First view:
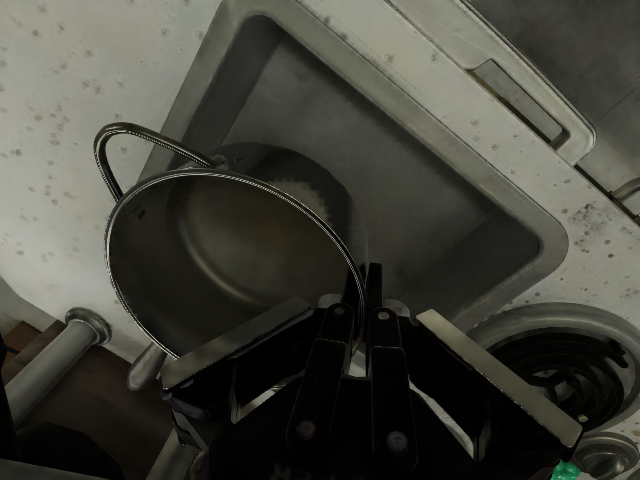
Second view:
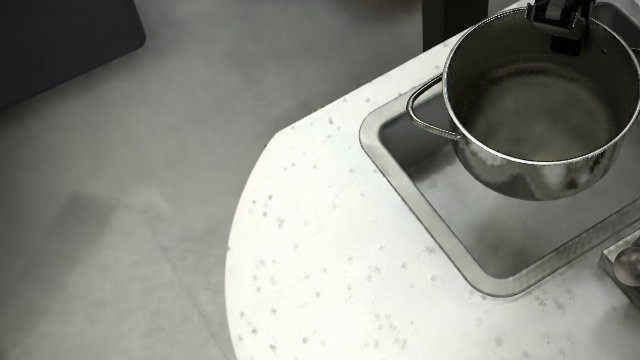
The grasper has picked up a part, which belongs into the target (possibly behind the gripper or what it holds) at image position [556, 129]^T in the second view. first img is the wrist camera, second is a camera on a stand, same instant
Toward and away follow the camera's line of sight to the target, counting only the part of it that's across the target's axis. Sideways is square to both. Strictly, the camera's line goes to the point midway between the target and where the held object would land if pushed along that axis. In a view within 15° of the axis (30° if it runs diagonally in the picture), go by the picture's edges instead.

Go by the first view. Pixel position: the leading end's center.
(271, 233)
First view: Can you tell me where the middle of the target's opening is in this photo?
(332, 226)
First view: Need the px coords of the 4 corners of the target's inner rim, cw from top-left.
(250, 1), (551, 249), (384, 368), (146, 207)
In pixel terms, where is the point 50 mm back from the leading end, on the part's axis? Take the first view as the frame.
(240, 283)
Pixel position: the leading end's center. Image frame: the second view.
(534, 133)
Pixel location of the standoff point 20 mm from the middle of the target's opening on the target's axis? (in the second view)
(559, 113)
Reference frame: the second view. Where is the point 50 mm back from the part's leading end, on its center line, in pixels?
(540, 91)
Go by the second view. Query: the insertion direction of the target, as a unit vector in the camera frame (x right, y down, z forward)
[0.10, 0.54, 0.84]
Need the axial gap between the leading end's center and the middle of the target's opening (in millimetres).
33.4 mm
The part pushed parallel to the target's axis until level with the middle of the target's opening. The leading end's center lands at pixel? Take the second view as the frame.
(531, 160)
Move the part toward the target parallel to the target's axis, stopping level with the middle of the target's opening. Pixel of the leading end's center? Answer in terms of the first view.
(286, 209)
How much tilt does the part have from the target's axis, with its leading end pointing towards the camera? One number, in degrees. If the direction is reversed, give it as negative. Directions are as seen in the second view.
-1
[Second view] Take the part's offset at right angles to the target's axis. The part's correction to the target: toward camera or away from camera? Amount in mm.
Away from camera, 29.9 mm.
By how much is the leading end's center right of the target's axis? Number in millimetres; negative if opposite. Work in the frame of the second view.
-15.0
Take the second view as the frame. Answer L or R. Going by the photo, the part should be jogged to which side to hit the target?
R
